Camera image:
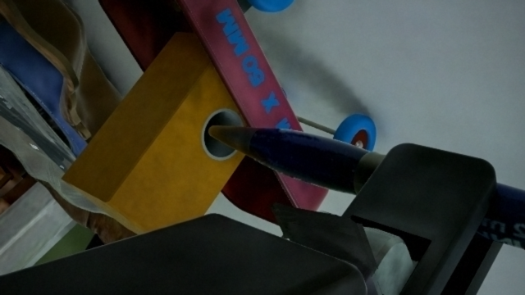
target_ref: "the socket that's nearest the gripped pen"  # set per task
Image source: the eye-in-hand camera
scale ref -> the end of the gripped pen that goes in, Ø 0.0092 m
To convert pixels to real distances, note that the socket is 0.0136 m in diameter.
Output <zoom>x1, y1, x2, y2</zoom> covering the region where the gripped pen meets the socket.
<zoom>130, 0, 320, 190</zoom>
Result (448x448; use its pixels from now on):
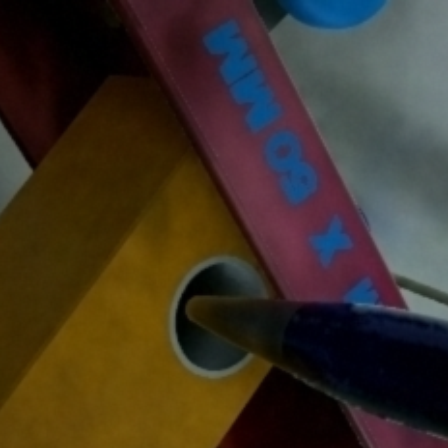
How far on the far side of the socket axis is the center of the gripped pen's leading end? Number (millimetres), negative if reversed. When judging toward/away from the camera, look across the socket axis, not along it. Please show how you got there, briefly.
Leading end at (192, 307), socket at (220, 317)
Gap along the axis ≈ 5.9 mm
Pushed straight in, it lands at (163, 299)
Its miss has a component of 59.3 px nearer to the camera
Scale that way ≈ 6.59 px/mm
Offset = 59.3 / 6.59 = 9.0 mm
Answer: -9.0
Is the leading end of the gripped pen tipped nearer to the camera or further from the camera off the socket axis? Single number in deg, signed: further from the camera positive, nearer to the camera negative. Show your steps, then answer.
If it were straight, the gripped pen would be seen about 37° from end-on
It's seen about 45° from end-on
Its back end leans 45 - 37 = 8° further from the camera, so its leading end points nearer to the camera
Answer: -8
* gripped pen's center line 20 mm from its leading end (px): (318, 342)
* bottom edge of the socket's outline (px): (206, 370)
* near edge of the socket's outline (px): (177, 305)
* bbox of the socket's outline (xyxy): [175, 262, 263, 370]
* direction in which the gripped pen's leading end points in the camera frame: [-0.73, -0.21, 0.65]
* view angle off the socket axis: 38°
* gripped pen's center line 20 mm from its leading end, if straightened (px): (301, 336)
